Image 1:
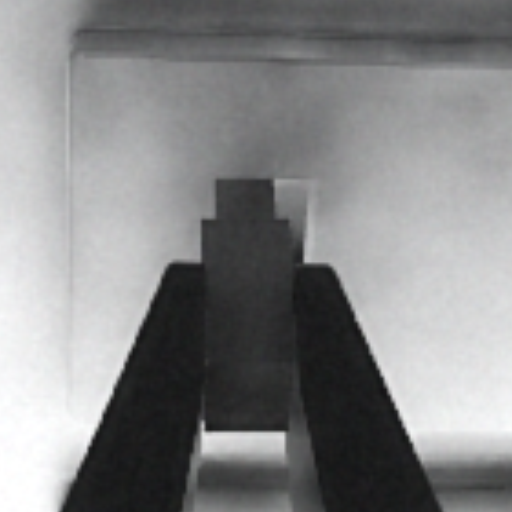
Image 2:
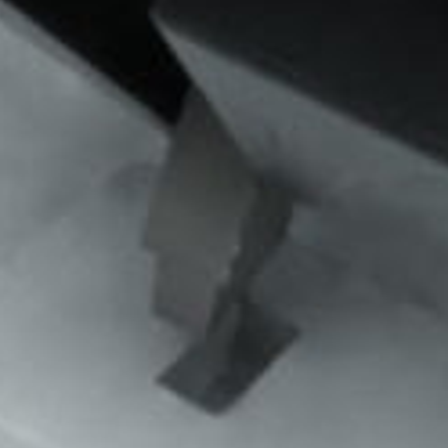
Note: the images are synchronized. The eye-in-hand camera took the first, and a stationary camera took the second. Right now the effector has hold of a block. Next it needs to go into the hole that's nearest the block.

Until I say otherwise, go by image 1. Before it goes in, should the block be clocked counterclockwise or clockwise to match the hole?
clockwise

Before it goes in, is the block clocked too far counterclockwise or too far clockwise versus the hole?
counterclockwise

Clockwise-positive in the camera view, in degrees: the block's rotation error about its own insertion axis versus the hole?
-2.8°

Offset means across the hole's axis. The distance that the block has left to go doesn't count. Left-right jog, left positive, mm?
-4.4 mm

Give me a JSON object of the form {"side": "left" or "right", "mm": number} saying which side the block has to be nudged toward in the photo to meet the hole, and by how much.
{"side": "right", "mm": 4.4}

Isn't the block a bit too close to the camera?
Yes

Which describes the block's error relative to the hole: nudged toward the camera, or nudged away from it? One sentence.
It's nudged toward the camera.

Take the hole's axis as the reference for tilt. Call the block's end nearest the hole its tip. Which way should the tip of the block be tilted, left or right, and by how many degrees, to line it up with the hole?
Left, 1.9 degrees

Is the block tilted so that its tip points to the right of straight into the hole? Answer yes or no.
yes

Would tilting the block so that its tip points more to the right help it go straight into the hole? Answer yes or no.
no

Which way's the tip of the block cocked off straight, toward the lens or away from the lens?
Toward

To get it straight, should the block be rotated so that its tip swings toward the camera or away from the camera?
Away from the camera
